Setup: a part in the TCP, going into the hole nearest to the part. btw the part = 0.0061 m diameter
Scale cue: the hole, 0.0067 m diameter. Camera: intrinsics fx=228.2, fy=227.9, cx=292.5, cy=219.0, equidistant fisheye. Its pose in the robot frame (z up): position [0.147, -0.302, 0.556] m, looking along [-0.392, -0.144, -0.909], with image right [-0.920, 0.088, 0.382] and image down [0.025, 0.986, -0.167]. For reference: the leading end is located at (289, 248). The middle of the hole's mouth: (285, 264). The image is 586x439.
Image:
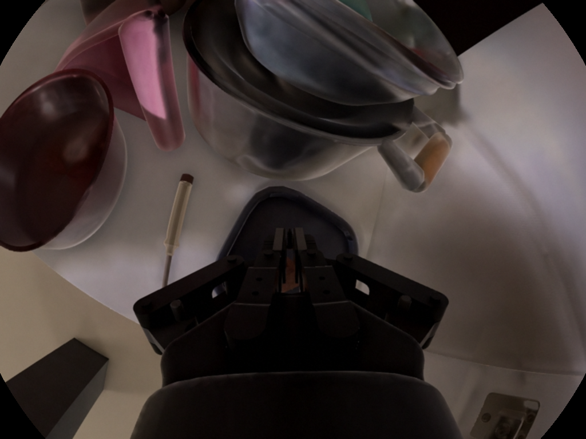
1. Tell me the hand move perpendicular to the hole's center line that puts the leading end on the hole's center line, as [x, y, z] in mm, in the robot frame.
[2.0, -1.7, -3.2]
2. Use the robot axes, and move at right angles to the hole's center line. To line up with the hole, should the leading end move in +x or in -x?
+x
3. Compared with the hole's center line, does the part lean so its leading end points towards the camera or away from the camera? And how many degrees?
Towards, 15°
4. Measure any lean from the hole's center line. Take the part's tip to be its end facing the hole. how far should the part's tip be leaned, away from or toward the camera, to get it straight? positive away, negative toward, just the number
+15°
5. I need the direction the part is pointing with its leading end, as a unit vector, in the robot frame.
[-0.05, 0.95, -0.30]
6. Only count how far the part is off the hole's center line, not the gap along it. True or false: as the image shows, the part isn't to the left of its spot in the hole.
True
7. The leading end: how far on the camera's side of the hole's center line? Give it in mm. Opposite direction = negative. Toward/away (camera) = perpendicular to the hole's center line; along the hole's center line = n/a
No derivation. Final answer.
2.7
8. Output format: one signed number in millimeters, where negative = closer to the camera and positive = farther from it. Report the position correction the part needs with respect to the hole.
2.7
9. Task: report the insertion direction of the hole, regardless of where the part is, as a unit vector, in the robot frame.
[-0.13, 0.84, -0.52]
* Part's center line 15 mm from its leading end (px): (289, 227)
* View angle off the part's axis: 74°
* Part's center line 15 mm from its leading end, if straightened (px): (289, 229)
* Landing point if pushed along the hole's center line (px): (289, 266)
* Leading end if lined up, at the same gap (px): (285, 246)
